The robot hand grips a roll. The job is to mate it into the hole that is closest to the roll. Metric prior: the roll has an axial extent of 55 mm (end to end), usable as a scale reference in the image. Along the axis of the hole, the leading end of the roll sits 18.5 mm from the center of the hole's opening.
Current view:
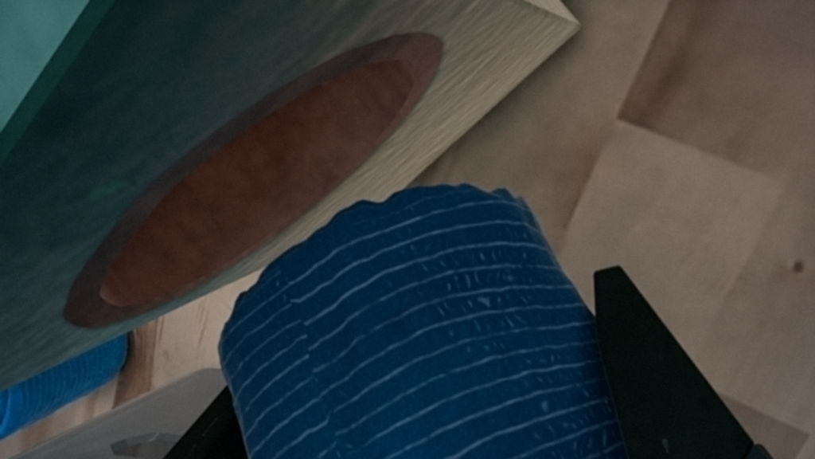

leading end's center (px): (375, 266)

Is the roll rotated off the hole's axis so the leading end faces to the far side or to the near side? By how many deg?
far side, 17°

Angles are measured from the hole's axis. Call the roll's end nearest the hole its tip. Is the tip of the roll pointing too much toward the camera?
No
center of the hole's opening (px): (270, 189)
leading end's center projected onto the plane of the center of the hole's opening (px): (298, 169)
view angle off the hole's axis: 76°
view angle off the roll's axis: 70°

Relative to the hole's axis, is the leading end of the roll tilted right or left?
right
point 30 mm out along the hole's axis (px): (397, 350)

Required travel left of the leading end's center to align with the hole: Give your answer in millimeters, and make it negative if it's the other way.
5

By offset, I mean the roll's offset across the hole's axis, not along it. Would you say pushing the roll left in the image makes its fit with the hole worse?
No
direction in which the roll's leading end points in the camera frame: [-0.37, -0.85, 0.38]
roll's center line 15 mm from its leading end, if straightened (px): (439, 346)
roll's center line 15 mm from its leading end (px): (413, 360)
